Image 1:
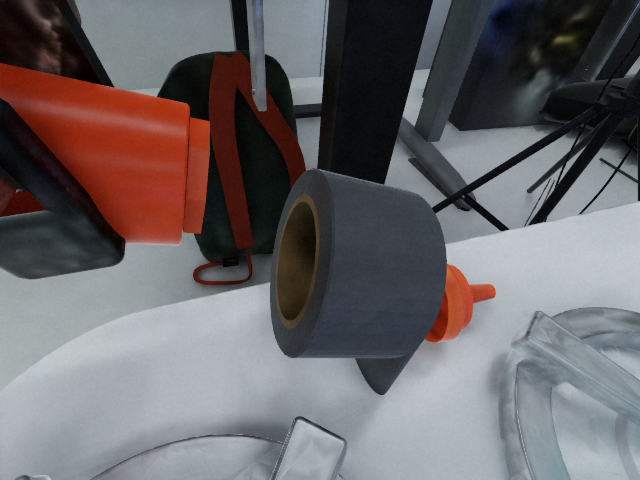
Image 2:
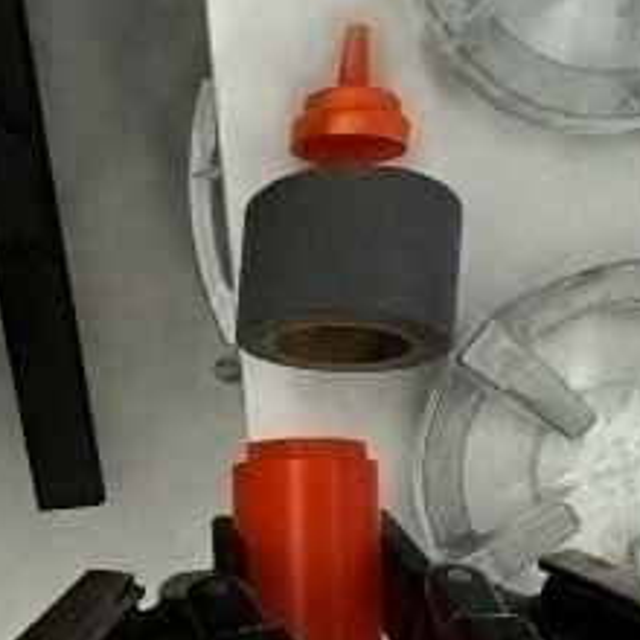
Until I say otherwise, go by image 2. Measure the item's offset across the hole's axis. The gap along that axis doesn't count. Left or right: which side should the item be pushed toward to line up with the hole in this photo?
right
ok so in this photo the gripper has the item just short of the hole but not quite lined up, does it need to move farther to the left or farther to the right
farther to the right
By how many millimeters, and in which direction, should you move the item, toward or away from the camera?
18 mm away from the camera
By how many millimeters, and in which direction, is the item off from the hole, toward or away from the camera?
18 mm toward the camera
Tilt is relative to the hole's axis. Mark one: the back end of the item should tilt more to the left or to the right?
left
